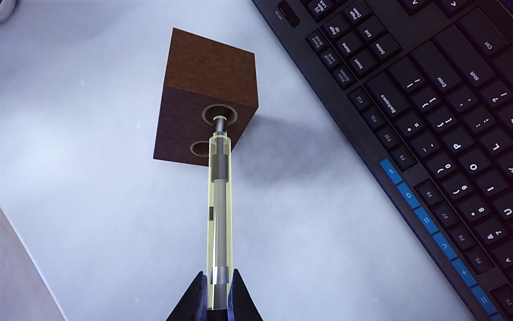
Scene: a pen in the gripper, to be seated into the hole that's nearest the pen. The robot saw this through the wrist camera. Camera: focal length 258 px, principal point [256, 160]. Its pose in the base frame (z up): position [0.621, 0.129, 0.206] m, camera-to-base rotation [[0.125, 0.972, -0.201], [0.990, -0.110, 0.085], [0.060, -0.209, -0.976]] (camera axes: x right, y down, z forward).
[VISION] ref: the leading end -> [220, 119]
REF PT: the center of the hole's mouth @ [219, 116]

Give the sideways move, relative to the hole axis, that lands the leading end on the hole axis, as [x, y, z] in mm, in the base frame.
[0.0, -0.2, -0.1]
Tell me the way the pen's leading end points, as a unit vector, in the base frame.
[-0.98, 0.08, -0.20]
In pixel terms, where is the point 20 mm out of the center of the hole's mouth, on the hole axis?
[219, 151]
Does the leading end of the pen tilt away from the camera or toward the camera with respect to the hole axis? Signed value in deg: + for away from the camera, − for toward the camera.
-7
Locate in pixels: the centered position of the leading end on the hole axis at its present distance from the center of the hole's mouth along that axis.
[219, 119]
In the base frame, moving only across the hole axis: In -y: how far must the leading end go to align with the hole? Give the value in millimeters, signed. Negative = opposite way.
0.2
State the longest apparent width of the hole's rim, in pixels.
30 px
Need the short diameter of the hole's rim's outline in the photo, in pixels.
19 px
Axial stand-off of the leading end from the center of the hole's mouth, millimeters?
2.1 mm
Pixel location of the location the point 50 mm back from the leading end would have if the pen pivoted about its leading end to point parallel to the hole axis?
[218, 223]
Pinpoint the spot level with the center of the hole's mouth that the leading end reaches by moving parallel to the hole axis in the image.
[220, 115]
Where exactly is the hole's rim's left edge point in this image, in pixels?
[204, 115]
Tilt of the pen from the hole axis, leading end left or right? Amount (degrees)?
left, 1°
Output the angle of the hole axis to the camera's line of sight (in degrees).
50°
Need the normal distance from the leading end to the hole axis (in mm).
0.2 mm
